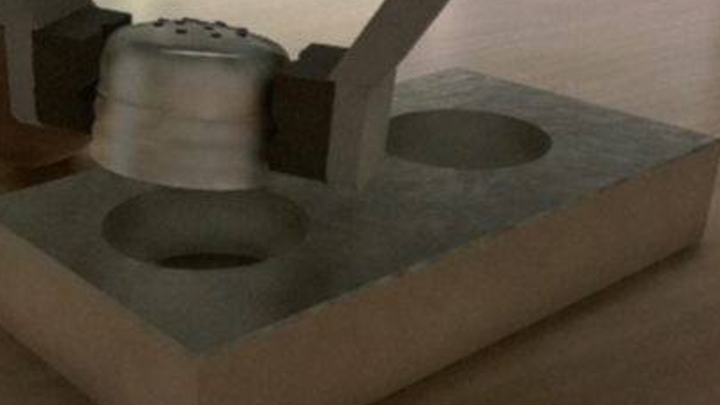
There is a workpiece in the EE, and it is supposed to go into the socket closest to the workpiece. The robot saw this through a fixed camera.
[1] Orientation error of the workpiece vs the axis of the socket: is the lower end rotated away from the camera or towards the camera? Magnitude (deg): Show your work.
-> If it were straight, the workpiece would be seen about 69° from end-on
It's seen about 75° from end-on
Its tail end leans 75 - 69 = 6° away from the camera, so its lower end points towards the camera
Final answer: 6° towards
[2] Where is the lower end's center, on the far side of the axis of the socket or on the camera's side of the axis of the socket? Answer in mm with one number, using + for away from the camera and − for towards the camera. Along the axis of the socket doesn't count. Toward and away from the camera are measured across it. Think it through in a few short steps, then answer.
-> Lower end at (187, 159), socket at (205, 222)
Gap along the axis ≈ 6.0 mm
Pushed straight in, it lands at (188, 193)
Its miss has a component of 30.0 px away from the camera
Scale that way ≈ 2.41 px/mm
Offset = 30.0 / 2.41 = 12.4 mm
Final answer: 12.4
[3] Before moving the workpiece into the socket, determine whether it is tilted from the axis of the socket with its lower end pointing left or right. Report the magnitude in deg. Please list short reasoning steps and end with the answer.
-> Lower end at (187, 159)
20 mm back along its center line: (200, 39)
If it were straight, that would be at (183, 41)
The difference has a component of 16.3 px right
At about 6.27 px/mm, that's 16.3 / 6.27 = 2.6 mm
Its tail end leans asin(2.6 / 20) = 7° that way, so its lower end points left
Final answer: 7° left
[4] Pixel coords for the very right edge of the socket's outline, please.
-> (309, 219)
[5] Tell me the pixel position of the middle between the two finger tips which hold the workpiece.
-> (194, 150)
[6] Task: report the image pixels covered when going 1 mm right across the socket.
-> 6.2
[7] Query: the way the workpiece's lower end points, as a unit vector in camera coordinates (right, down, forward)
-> [-0.10, 0.91, 0.39]
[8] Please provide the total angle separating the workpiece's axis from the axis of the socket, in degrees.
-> 9
